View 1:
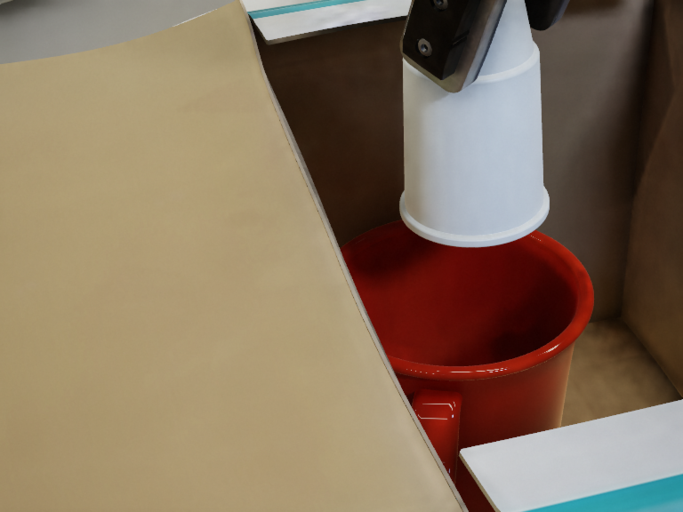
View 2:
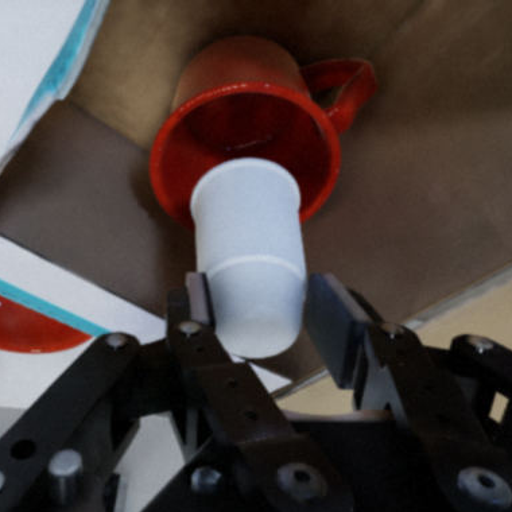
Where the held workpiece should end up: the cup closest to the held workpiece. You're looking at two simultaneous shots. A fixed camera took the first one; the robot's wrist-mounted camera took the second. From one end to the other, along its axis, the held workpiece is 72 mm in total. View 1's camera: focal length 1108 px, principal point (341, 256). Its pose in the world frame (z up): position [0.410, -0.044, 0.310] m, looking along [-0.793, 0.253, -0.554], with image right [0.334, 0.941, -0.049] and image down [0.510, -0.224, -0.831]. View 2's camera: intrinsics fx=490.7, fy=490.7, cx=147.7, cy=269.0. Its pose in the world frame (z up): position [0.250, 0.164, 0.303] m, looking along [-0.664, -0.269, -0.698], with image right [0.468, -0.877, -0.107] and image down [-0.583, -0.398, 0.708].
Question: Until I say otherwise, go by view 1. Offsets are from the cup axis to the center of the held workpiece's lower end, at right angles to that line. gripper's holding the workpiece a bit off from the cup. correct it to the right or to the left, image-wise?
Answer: to the left
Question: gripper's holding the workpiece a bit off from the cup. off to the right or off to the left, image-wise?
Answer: to the right
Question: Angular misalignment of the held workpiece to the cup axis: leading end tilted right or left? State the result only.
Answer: Right
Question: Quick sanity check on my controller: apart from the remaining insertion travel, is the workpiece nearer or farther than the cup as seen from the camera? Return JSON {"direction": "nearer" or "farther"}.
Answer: {"direction": "nearer"}
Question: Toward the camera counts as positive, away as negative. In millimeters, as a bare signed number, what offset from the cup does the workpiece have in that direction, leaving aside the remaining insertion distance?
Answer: 4
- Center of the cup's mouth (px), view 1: (452, 284)
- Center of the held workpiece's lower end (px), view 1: (473, 209)
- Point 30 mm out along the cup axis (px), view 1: (453, 206)
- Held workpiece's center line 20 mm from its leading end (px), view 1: (472, 152)
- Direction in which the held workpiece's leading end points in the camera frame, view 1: [0.08, 0.83, 0.56]
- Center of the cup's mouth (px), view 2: (242, 174)
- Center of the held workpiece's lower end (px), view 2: (244, 201)
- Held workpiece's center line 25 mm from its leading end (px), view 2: (247, 241)
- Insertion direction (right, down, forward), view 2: [0.11, -0.71, 0.70]
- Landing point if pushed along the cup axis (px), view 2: (242, 161)
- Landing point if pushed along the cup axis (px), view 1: (472, 291)
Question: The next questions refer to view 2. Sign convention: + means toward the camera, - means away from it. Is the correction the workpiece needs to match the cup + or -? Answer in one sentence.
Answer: The correction is -.
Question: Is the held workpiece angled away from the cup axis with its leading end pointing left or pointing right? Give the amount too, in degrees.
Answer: Left, 1°
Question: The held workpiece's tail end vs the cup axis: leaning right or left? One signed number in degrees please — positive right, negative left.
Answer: 1
